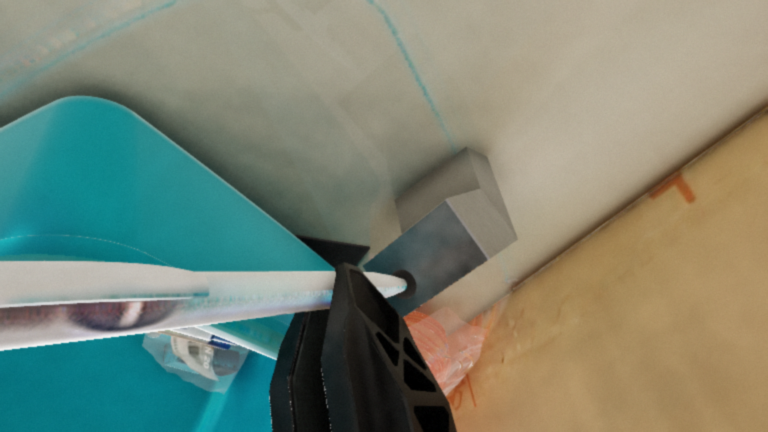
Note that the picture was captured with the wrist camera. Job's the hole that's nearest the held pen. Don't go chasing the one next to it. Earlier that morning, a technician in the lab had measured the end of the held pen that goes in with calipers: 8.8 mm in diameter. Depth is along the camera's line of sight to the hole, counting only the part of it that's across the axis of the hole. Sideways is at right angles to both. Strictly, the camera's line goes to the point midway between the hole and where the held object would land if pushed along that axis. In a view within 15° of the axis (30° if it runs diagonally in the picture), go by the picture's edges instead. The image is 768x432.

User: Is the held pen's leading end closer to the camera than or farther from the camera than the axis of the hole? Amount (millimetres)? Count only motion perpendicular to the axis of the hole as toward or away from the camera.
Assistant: 2 mm closer
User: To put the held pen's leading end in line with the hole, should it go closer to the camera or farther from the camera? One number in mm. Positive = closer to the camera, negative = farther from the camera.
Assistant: -2
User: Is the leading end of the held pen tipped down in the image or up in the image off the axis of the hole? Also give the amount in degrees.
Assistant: 13 degrees down
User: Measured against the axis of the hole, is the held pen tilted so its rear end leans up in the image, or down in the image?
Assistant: Up
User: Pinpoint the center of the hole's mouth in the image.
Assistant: (402, 284)
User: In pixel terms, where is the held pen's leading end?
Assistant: (402, 284)
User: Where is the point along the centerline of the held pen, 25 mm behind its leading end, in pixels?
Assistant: (354, 287)
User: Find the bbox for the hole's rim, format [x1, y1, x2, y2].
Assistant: [389, 269, 416, 299]
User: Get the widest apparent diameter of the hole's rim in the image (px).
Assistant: 31
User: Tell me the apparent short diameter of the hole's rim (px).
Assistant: 26
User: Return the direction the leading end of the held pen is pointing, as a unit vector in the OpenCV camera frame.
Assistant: [0.57, 0.08, 0.82]
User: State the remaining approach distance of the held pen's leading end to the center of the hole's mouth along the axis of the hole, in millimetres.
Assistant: 4 mm
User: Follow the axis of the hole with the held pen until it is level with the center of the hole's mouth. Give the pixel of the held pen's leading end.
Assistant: (408, 281)
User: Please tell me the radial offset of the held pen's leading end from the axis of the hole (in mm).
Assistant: 2
